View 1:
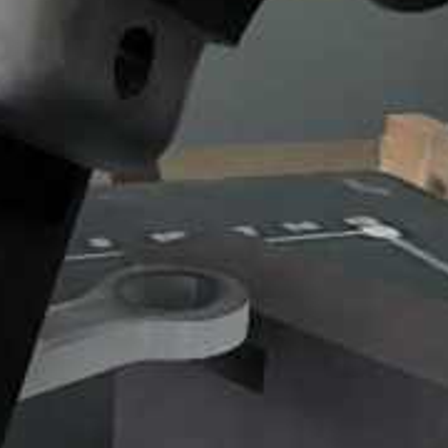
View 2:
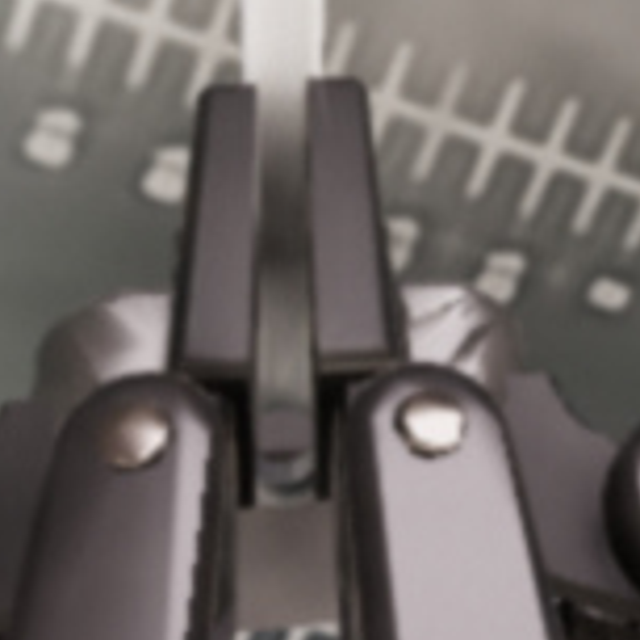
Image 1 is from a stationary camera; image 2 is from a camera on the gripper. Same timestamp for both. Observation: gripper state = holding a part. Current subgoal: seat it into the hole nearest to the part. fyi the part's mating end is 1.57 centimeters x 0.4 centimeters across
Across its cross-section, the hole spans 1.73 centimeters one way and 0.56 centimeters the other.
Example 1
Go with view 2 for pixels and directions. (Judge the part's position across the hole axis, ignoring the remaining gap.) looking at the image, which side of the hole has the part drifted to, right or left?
left

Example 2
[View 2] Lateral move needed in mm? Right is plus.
4.3 mm

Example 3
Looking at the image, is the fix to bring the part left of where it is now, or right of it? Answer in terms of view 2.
The fix is to bring it right.

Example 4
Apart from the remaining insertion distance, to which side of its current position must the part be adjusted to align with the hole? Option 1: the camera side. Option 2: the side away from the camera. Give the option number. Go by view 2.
2

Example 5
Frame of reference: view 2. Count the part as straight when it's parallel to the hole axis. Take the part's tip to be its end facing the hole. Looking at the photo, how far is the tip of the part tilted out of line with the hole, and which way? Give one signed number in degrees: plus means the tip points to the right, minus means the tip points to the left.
-4°
